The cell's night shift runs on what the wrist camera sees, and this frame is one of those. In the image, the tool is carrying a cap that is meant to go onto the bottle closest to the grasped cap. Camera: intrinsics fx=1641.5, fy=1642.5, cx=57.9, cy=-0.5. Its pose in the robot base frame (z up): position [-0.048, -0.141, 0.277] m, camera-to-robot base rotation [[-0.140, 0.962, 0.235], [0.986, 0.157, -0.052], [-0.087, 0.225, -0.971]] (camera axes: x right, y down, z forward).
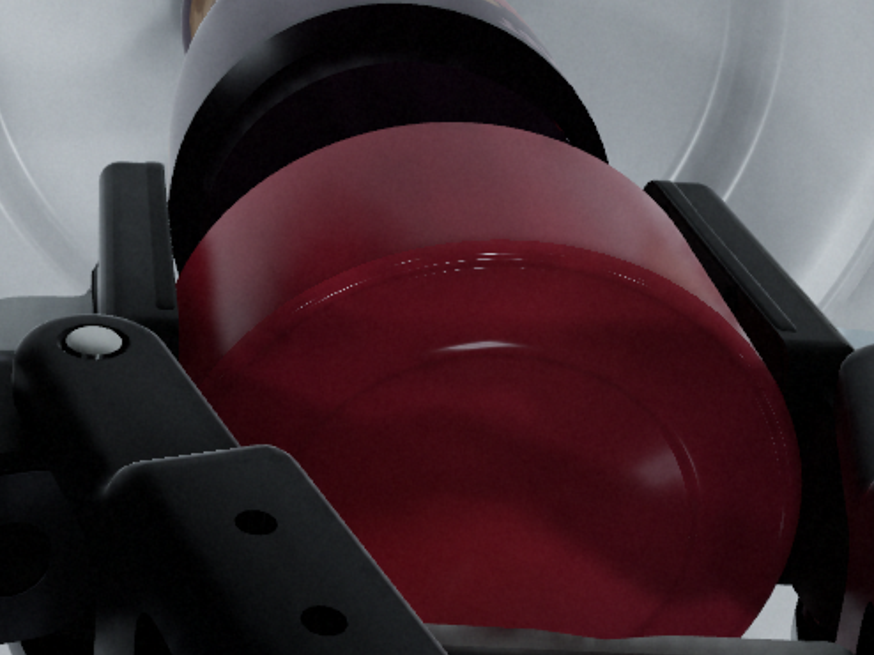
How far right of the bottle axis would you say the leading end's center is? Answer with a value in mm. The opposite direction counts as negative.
-0.3

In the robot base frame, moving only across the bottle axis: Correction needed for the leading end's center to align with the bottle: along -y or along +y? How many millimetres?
-y, 0.1 mm

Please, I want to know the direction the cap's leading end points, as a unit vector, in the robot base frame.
[-0.14, -0.07, -0.99]

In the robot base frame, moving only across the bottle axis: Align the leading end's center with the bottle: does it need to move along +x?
no

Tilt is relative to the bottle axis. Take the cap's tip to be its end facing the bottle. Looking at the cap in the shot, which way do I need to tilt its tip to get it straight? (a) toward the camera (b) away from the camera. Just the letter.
b

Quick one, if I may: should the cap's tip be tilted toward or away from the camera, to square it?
Away

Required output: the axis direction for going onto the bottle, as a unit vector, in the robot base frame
[0.00, 0.00, -1.00]

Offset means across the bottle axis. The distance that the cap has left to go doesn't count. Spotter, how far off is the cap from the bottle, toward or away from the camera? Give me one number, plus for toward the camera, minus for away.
-0.8 mm
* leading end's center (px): [431, 368]
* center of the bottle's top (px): [400, 255]
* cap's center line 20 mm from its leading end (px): [475, 513]
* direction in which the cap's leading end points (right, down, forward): [0.04, -0.37, 0.93]
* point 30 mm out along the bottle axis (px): [439, 384]
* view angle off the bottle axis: 23°
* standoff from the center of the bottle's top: 25.0 mm
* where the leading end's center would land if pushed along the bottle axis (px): [399, 263]
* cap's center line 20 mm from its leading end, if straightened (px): [465, 481]
